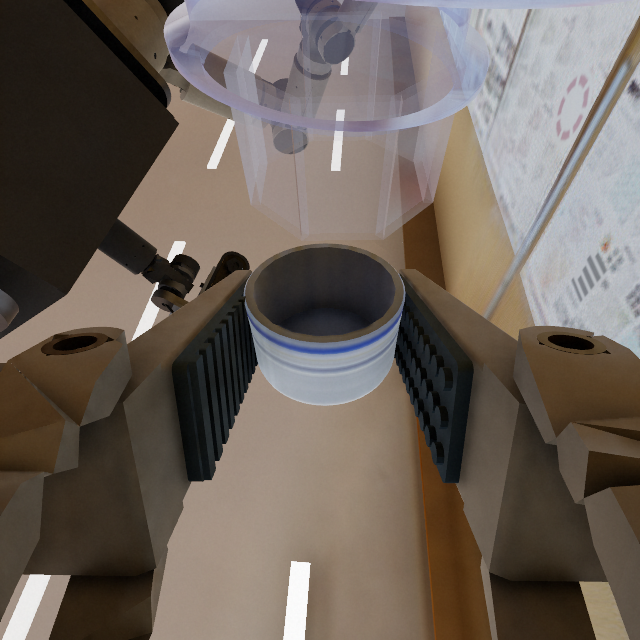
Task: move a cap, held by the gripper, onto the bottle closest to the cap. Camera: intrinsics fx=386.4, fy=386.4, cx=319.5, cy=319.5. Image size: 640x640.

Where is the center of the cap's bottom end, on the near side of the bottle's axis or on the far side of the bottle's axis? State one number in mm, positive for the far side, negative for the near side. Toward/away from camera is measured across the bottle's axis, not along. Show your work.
Leading end at (324, 285), bottle at (341, 181)
Gap along the axis ≈ 26.1 mm
Pushed straight on, it lands at (320, 174)
Its miss has a component of 7.1 px to the far side
Scale that way ≈ 3.8 px/mm
Offset = 7.1 / 3.8 = 1.9 mm
Answer: 1.9
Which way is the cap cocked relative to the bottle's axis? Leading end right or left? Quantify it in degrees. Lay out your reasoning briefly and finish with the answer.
Leading end at (324, 285)
20 mm back along its center line: (325, 349)
If it were straight, that would be at (325, 338)
The difference has a component of 0.3 px left
At about 4.01 px/mm, that's 0.3 / 4.01 = 0.1 mm
Its back end leans asin(0.1 / 20) = 0° that way
Answer: 0°
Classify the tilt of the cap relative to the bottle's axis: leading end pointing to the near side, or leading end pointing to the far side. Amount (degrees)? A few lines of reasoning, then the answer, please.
Leading end at (324, 285)
20 mm back along its center line: (325, 349)
If it were straight, that would be at (325, 338)
The difference has a component of 12.3 px to the near side
At about 3.38 px/mm, that's 12.3 / 3.38 = 3.6 mm
Its back end leans asin(3.6 / 20) = 10° that way, so its leading end points to the far side
Answer: Far side, 10°
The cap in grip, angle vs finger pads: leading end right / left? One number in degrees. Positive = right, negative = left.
0
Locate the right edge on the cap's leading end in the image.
(404, 285)
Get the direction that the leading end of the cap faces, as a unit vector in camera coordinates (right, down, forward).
[-0.02, -0.73, -0.68]
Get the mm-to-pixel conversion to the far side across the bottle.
3.9
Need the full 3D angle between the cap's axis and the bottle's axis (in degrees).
11°
